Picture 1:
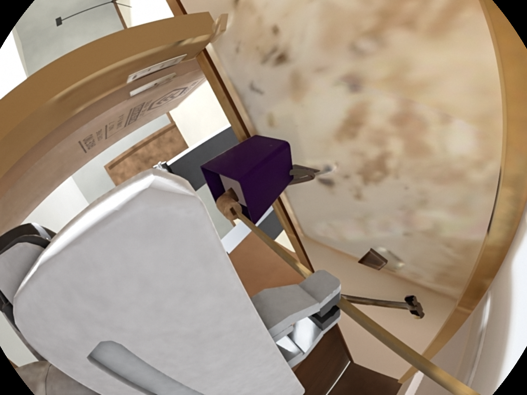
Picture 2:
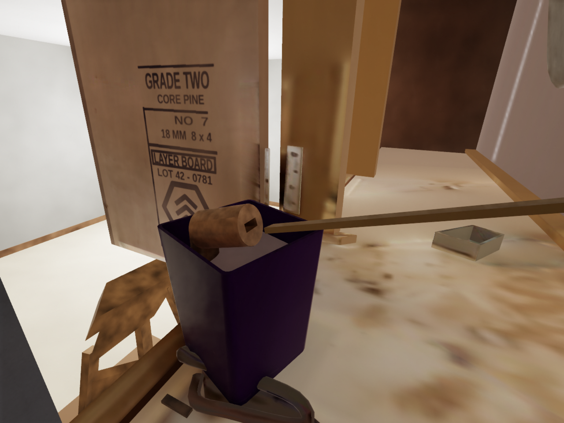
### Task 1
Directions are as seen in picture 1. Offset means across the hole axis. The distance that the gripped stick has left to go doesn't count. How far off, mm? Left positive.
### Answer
-2.9 mm
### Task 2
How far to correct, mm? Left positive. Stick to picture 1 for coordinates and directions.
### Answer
2.9 mm
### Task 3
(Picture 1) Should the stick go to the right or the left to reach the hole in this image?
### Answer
The left
